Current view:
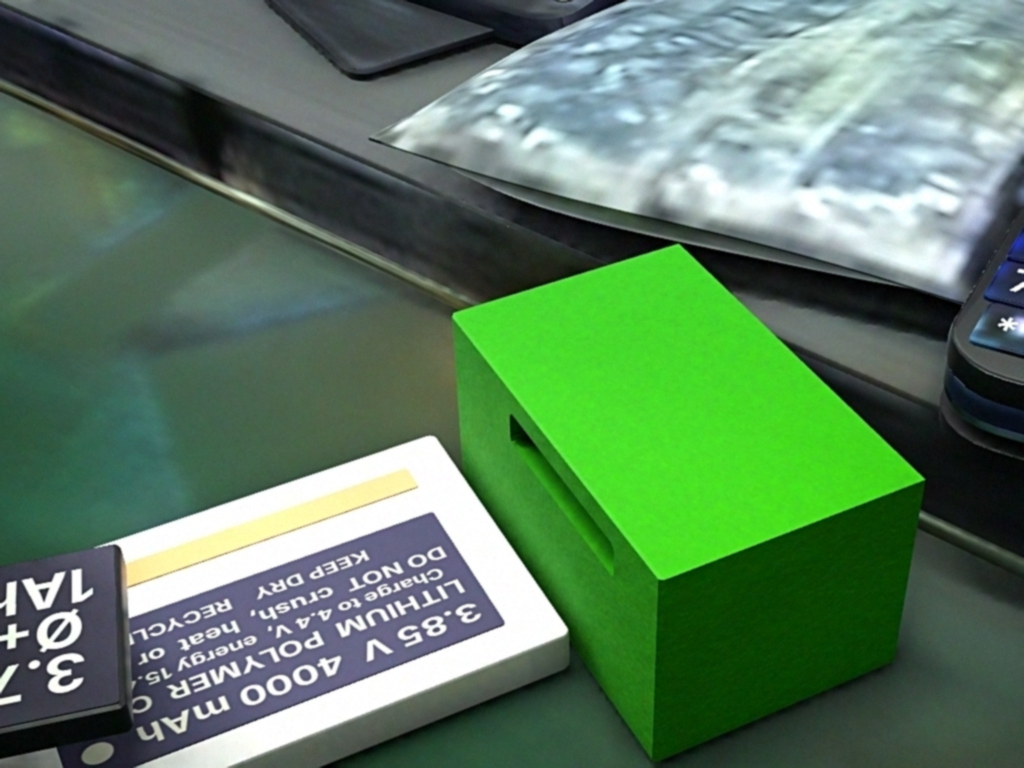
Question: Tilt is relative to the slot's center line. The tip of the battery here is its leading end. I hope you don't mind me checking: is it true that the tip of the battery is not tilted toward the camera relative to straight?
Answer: No

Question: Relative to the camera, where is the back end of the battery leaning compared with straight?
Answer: Away from the camera

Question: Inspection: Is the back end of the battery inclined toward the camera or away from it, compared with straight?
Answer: The back end is inclined 10.3° away from the camera.

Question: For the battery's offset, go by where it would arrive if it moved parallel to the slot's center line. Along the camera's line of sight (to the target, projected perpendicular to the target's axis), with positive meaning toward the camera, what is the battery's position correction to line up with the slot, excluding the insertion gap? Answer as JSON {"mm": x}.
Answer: {"mm": 2.8}

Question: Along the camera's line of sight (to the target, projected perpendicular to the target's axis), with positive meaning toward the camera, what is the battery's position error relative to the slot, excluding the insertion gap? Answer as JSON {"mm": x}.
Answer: {"mm": -2.8}

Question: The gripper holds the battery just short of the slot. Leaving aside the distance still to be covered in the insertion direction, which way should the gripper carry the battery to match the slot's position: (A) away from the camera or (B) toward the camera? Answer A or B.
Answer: B

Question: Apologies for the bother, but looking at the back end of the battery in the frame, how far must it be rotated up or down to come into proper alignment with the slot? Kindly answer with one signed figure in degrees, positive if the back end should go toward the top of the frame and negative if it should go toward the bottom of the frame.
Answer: -8.2°

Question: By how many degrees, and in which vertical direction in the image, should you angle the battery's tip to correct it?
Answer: 8.2° up

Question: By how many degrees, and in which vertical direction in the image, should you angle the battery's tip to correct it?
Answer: 8.2° up

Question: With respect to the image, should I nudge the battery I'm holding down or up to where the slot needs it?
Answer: down

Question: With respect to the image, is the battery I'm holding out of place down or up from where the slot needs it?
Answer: up

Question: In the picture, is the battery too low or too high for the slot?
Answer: It's too high in the picture.
